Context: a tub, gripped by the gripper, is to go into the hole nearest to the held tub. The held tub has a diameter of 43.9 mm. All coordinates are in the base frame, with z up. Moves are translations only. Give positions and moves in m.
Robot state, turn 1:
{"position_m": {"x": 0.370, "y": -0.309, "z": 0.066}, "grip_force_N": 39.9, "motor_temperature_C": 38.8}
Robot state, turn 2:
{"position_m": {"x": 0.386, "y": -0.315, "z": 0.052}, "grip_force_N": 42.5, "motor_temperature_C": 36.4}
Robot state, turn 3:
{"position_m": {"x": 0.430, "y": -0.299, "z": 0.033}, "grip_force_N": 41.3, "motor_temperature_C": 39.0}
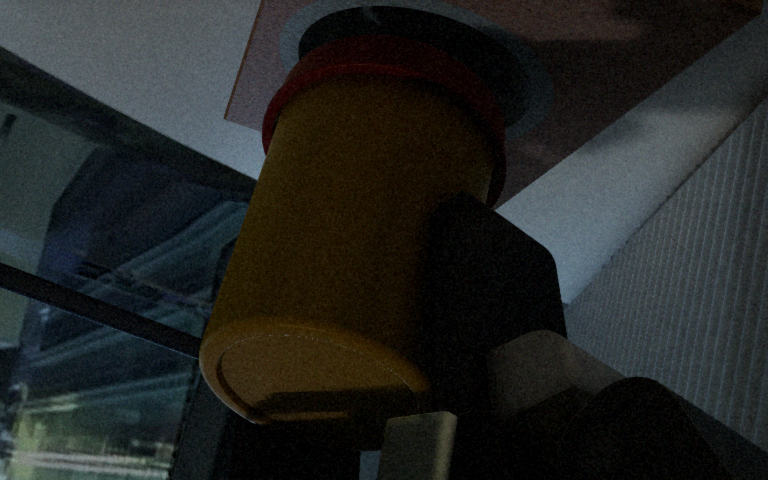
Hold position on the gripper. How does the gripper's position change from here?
{"x": 0.000, "y": 0.000, "z": 0.000}

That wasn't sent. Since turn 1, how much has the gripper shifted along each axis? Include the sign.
{"x": 0.060, "y": 0.010, "z": -0.033}

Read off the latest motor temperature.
39.0 C

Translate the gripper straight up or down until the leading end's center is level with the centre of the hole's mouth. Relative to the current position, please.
{"x": 0.000, "y": 0.000, "z": -0.010}
